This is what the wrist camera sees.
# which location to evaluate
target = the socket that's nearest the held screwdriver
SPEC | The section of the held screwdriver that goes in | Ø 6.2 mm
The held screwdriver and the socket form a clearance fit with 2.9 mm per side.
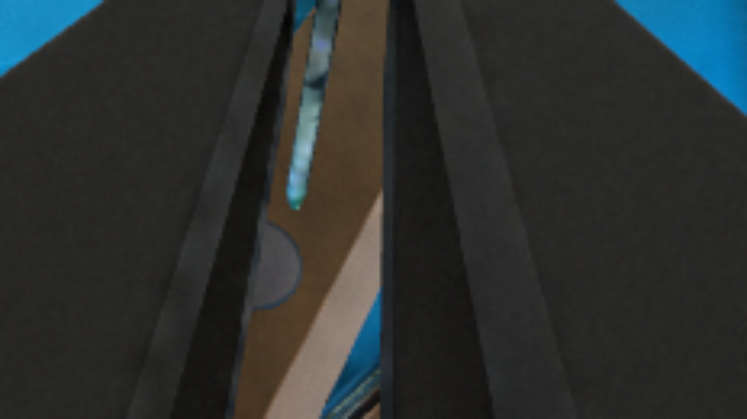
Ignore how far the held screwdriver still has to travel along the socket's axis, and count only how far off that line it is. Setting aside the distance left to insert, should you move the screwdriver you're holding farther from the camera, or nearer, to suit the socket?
Farther
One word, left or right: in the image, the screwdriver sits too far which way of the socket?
right
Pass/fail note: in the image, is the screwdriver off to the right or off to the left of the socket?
Off to the right
